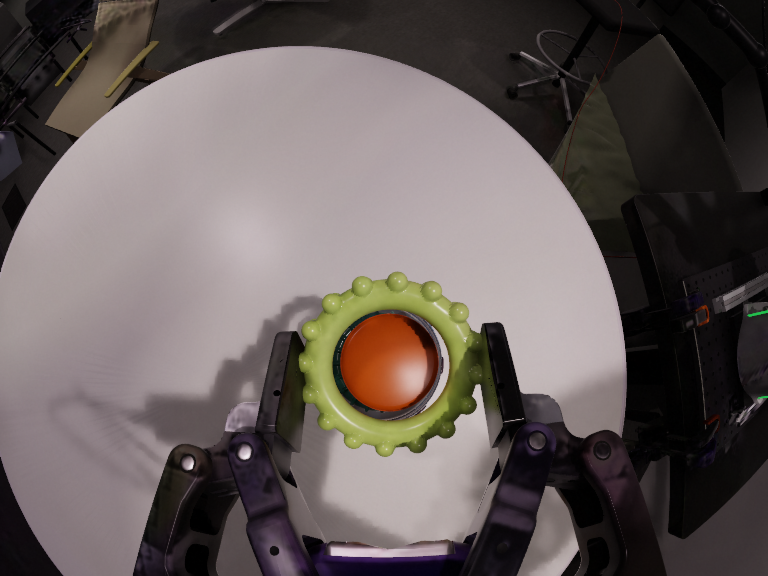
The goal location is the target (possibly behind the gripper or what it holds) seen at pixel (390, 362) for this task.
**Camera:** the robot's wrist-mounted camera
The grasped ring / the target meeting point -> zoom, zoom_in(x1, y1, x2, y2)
zoom_in(340, 270, 580, 510)
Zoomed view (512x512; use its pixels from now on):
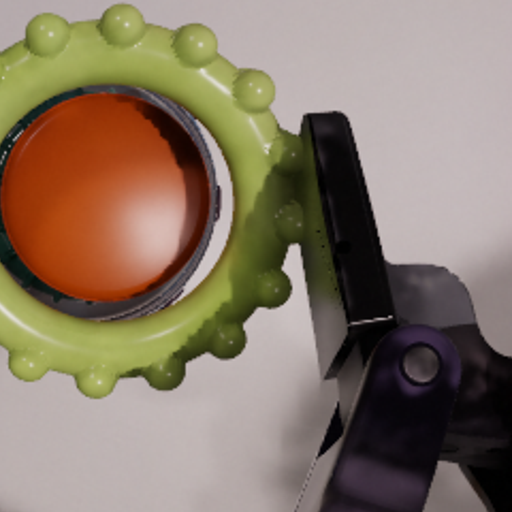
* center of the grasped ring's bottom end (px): [109, 198]
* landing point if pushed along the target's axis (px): [105, 197]
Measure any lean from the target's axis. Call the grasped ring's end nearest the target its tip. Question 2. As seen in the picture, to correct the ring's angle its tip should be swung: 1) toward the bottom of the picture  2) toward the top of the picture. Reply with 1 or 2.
1
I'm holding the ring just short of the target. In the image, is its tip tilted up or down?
Up
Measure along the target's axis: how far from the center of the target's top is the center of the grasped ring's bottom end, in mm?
Can't tell exactly when looking along the axis: roughly 0 to 11 mm. A side view would settle it.
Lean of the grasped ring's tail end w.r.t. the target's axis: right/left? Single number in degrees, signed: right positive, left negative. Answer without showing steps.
-5
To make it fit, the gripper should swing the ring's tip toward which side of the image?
Left
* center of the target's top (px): [108, 197]
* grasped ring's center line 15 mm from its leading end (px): [108, 222]
